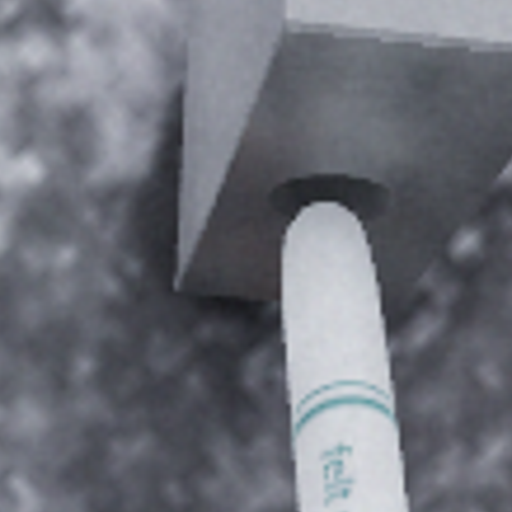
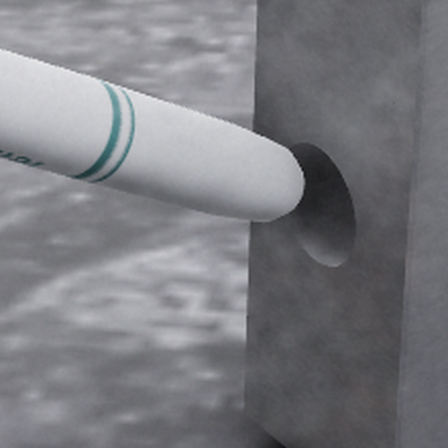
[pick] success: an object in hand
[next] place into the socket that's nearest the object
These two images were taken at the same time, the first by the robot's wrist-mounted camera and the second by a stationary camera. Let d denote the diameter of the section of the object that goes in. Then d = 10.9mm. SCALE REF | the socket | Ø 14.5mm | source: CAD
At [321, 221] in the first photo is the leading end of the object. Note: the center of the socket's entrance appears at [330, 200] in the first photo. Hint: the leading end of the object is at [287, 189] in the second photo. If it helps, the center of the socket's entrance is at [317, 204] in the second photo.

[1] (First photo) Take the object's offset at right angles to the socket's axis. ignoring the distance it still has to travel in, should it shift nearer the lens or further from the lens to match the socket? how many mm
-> further from the lens, 2.6 mm
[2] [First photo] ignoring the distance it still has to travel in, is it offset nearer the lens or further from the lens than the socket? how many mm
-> nearer the lens, 2.6 mm
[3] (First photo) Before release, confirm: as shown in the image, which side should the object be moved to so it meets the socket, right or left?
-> Right
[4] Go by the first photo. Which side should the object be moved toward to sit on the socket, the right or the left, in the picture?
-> right
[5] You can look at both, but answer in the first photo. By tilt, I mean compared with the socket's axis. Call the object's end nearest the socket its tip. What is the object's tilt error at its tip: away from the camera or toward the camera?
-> The tip is off by 30° away from the camera.
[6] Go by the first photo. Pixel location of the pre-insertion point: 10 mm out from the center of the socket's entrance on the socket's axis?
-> [326, 290]
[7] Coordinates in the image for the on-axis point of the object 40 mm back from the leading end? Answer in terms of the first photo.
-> [352, 492]
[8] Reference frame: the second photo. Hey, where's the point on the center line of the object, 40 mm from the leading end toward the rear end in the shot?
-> [30, 111]
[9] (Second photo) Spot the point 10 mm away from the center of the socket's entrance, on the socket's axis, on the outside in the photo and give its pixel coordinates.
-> [244, 228]
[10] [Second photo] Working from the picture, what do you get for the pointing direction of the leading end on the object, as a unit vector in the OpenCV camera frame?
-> [0.75, 0.21, 0.63]
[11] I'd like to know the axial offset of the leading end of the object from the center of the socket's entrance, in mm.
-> 3.3 mm
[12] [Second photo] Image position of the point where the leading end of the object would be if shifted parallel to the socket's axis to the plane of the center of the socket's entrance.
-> [310, 181]
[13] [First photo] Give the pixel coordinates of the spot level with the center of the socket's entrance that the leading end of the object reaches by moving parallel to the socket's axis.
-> [323, 191]
